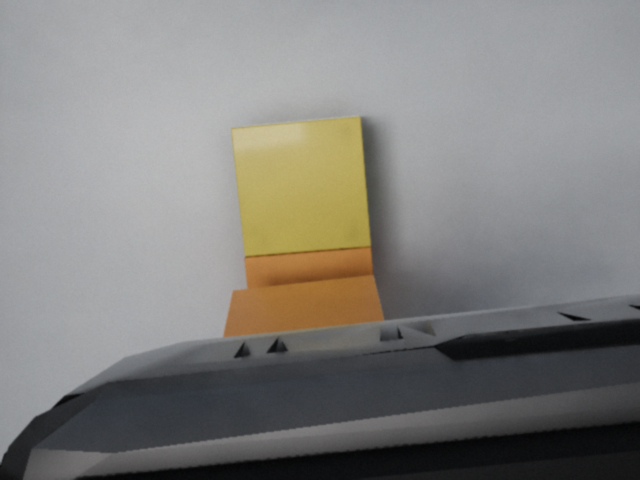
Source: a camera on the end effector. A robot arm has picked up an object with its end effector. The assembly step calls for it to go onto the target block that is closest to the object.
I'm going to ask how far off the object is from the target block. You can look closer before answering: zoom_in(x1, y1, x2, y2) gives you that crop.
zoom_in(140, 200, 420, 480)
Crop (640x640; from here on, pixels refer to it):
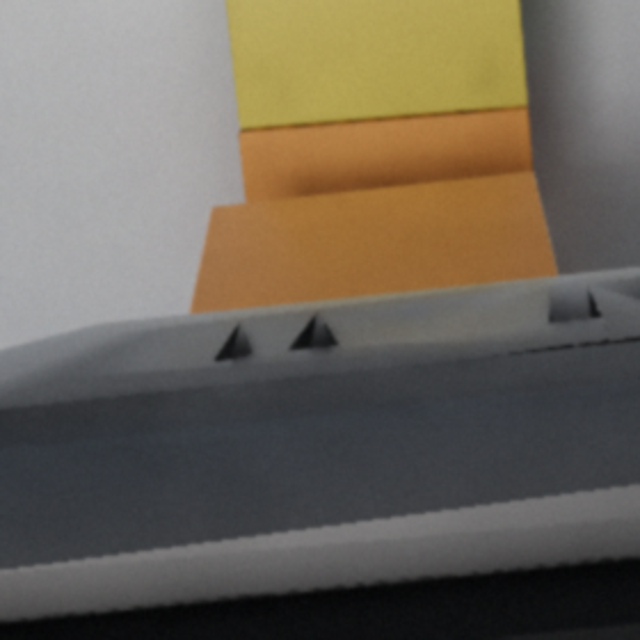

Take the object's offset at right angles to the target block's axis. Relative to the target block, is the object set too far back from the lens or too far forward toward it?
Too far back from the lens, 3.0 mm.

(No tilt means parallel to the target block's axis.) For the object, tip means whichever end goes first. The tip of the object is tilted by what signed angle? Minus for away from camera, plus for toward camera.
+9°

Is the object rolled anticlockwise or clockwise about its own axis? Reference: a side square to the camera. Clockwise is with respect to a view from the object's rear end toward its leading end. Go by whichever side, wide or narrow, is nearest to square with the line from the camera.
Anticlockwise

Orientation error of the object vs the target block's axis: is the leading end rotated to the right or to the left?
Left

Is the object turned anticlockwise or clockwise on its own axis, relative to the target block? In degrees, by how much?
1° anticlockwise

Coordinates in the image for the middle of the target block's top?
(395, 262)

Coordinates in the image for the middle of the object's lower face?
(390, 332)

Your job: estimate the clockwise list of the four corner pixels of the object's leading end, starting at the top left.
(211, 205), (533, 170), (559, 451), (256, 484)

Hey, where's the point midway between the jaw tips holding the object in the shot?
(395, 414)

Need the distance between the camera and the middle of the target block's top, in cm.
24.1 cm

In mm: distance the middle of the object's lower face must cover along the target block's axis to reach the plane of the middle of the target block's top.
21.9 mm

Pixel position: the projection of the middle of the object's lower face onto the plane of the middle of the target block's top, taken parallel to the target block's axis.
(398, 283)

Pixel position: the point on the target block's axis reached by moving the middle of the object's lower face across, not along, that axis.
(387, 308)
